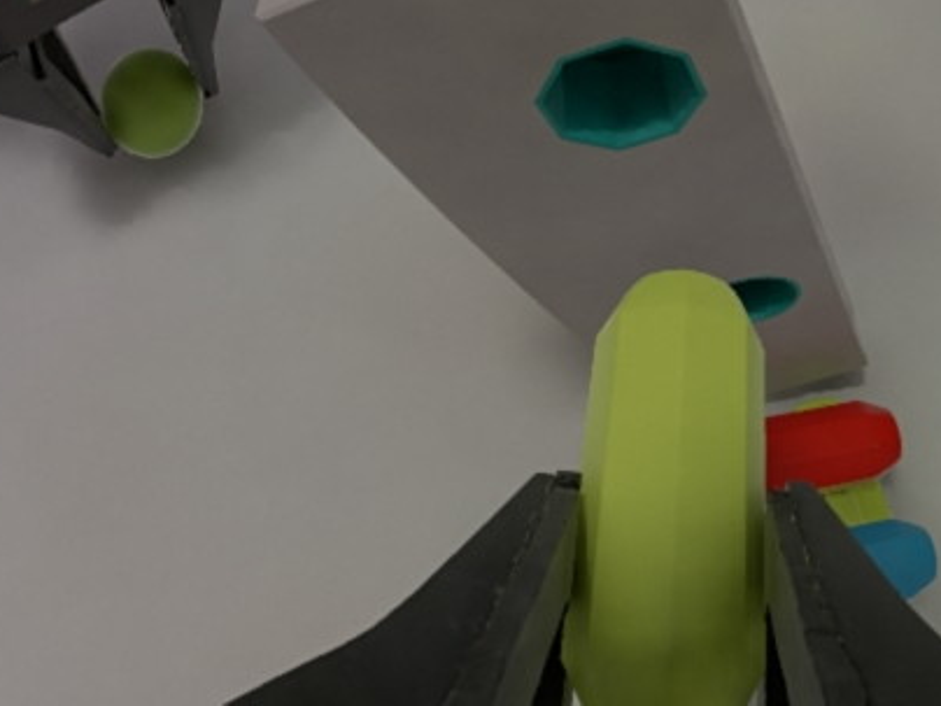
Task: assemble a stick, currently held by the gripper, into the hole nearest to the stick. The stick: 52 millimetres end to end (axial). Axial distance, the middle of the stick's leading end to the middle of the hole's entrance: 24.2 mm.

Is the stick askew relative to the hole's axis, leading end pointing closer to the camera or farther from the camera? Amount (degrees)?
farther, 7°
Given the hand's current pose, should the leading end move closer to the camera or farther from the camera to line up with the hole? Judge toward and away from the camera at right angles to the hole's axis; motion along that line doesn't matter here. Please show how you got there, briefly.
Leading end at [683, 297], hole at [621, 98]
Gap along the axis ≈ 24.2 mm
Pushed straight in, it lands at [658, 142]
Its miss has a component of 48.7 px farther from the camera
Scale that way ≈ 4.59 px/mm
Offset = 48.7 / 4.59 = 10.6 mm
=> closer
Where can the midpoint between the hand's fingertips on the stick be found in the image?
[672, 522]
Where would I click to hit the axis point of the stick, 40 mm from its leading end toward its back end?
[665, 618]
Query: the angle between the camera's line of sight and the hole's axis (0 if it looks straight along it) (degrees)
50°
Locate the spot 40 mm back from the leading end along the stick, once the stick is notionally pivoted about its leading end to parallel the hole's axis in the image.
[743, 619]
